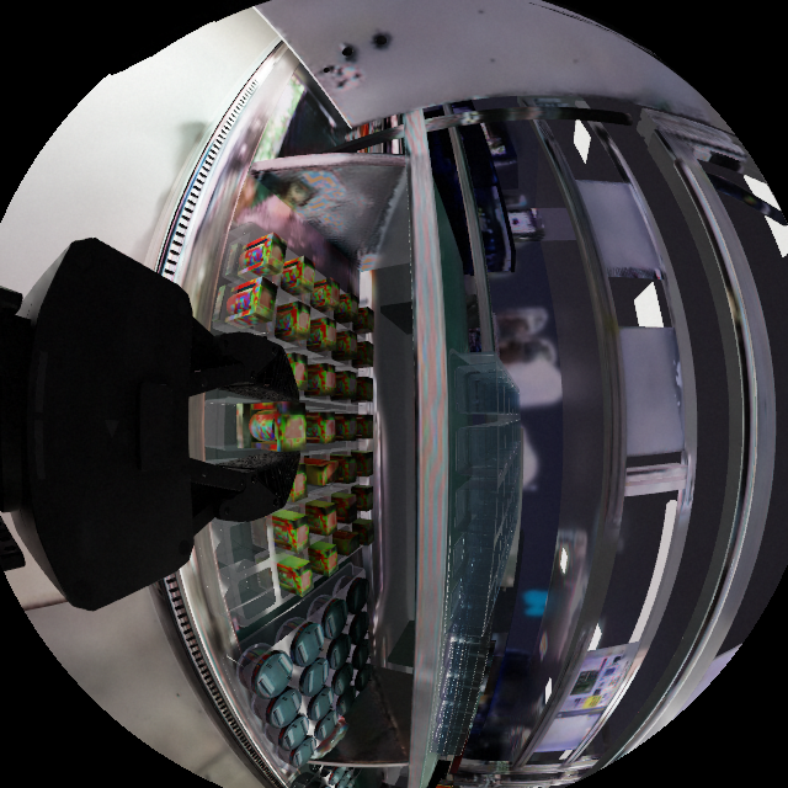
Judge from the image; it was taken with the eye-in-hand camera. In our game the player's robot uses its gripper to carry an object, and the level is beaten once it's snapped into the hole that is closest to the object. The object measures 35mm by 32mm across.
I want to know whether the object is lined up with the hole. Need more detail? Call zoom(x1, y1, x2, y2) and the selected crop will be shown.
zoom(200, 360, 350, 510)
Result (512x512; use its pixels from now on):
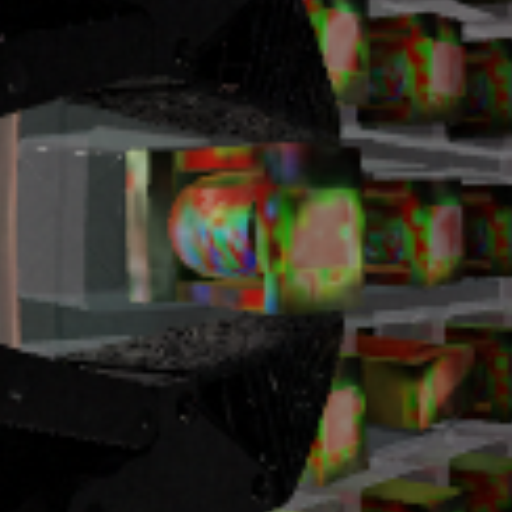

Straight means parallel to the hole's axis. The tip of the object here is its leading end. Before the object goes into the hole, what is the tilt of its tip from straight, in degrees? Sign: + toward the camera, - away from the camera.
-11°

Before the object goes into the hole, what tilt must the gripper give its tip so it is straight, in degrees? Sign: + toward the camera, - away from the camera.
+11°

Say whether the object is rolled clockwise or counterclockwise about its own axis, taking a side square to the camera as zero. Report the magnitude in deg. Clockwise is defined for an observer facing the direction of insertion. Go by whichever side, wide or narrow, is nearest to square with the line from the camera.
2° counterclockwise

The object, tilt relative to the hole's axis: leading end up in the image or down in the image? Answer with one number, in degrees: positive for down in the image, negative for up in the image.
0

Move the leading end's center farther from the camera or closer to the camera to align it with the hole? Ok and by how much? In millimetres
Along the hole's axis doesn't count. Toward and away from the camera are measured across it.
4.8 mm closer

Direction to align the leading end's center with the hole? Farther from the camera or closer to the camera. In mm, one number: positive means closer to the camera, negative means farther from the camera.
4.8
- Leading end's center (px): (182, 224)
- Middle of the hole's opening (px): (154, 222)
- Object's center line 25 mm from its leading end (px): (243, 226)
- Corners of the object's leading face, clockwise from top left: (125, 165), (236, 170), (237, 278), (126, 284)
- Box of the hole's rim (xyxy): [86, 125, 217, 315]
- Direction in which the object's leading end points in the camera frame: [-0.86, 0.06, 0.51]
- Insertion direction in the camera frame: [-0.94, 0.04, 0.35]
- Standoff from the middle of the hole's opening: 4.6 mm
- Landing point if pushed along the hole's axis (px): (169, 224)
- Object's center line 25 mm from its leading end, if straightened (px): (259, 227)
